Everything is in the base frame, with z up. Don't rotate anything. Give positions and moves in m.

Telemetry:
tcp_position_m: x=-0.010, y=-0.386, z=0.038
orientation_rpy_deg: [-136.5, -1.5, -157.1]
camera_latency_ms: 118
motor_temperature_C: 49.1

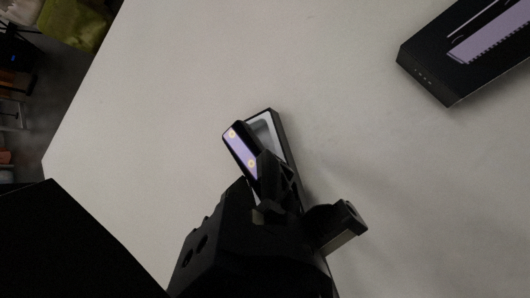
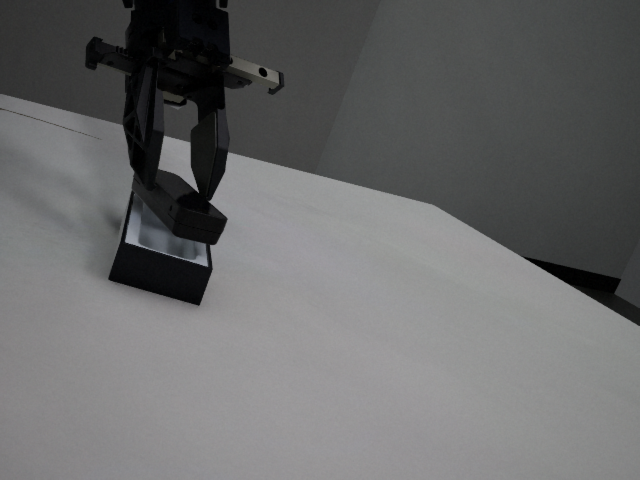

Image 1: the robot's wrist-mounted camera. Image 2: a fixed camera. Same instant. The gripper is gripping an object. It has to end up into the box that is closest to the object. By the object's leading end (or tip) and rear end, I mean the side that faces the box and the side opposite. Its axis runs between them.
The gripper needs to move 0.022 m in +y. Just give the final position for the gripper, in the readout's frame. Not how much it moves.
x=-0.010, y=-0.364, z=0.038
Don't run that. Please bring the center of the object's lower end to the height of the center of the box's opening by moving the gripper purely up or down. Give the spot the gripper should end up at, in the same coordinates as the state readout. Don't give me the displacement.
x=-0.010, y=-0.386, z=0.033
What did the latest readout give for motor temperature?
49.1 C
